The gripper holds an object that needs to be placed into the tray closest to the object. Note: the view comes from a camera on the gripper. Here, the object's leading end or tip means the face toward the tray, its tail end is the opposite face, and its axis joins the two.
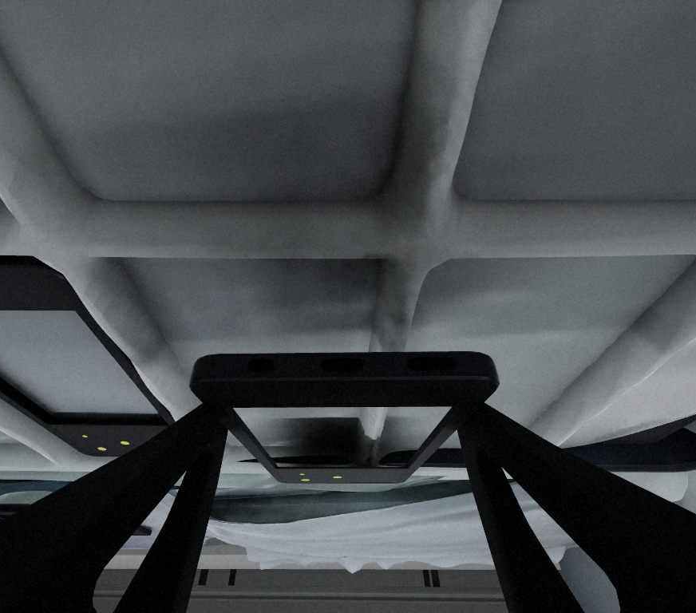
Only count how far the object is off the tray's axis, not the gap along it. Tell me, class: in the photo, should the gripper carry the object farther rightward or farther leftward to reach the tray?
It should carry it farther leftward.
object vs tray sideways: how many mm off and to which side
29.9 mm, right
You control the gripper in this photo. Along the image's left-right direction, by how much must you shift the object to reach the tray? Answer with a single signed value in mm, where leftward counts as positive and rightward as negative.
+29.9 mm
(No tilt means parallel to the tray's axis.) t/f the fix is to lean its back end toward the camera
true
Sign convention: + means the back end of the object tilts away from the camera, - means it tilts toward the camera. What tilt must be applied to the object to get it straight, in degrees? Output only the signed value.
-7
